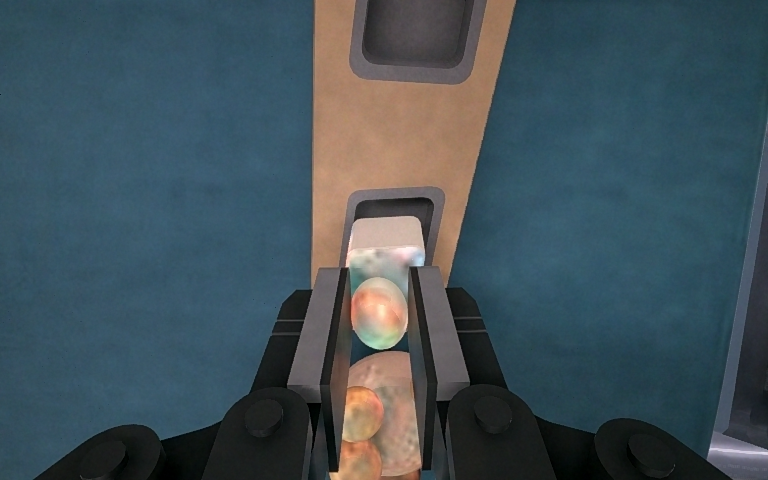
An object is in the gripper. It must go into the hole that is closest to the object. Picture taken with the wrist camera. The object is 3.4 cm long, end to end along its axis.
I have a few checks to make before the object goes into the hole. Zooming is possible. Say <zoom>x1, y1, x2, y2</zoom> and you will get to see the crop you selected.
<zoom>240, 140, 520, 420</zoom>
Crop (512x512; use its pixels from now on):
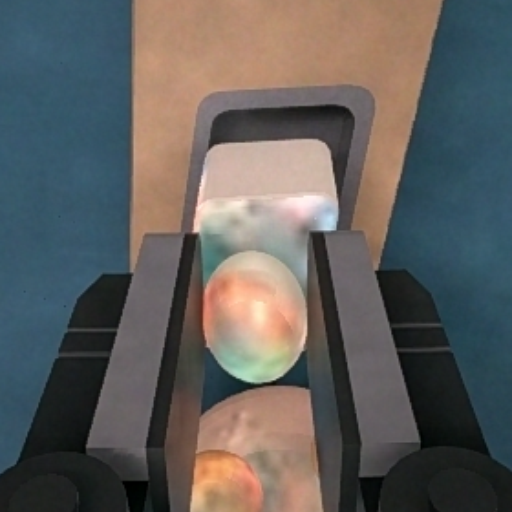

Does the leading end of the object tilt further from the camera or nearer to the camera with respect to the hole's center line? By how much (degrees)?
further, 4°

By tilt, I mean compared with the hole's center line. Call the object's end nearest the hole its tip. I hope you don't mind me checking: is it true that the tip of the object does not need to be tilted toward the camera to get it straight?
No

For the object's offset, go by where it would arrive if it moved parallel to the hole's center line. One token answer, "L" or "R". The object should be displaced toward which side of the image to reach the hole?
R

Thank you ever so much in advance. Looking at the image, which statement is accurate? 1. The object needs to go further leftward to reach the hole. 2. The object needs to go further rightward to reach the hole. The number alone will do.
2

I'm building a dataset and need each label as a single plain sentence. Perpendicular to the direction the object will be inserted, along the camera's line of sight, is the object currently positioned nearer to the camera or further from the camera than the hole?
It is positioned further from the camera.

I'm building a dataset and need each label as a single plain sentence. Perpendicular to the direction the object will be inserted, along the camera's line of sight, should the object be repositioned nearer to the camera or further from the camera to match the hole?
It should be repositioned nearer to the camera.

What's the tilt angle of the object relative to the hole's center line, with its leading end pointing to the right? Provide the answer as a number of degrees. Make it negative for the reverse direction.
0
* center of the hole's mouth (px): [270, 184]
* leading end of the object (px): [257, 209]
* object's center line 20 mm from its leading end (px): [254, 280]
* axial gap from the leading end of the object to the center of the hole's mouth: 4 mm
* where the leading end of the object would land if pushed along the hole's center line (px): [257, 197]
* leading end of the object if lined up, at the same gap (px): [270, 195]
